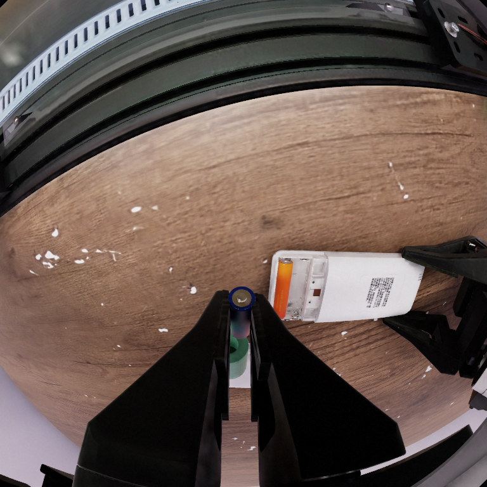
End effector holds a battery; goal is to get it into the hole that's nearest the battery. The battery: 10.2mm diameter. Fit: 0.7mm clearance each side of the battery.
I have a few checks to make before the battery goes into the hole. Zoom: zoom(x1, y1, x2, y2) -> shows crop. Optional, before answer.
zoom(210, 270, 310, 370)
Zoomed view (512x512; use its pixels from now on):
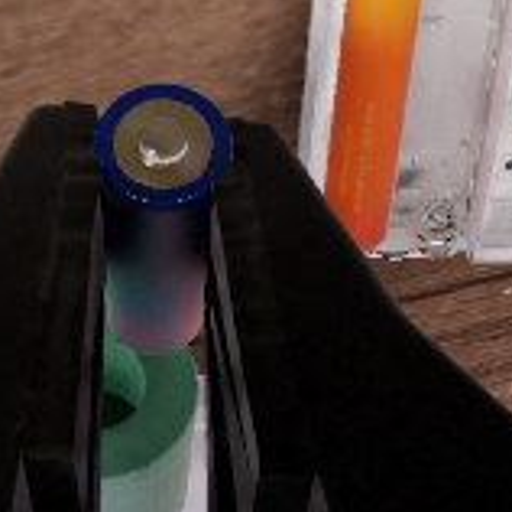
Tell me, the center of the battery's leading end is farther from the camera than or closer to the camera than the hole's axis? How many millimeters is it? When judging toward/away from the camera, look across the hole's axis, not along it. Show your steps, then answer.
Leading end at [155, 310], hole at [93, 382]
Gap along the axis ≈ 10.2 mm
Pushed straight in, it lands at [154, 349]
Its miss has a component of 30.9 px farther from the camera
Scale that way ≈ 8.06 px/mm
Offset = 30.9 / 8.06 = 3.8 mm
So: farther, 3.8 mm
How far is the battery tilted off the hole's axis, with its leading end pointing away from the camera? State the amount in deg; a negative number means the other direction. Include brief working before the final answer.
Leading end at [155, 310]
30 mm back along its center line: [160, 209]
If it were straight, that would be at [158, 155]
The difference has a component of 51.5 px closer to the camera
At about 10.05 px/mm, that's 51.5 / 10.05 = 5.1 mm
Its tail end leans asin(5.1 / 30) = 10° that way, so its leading end points farther from the camera
So: 10
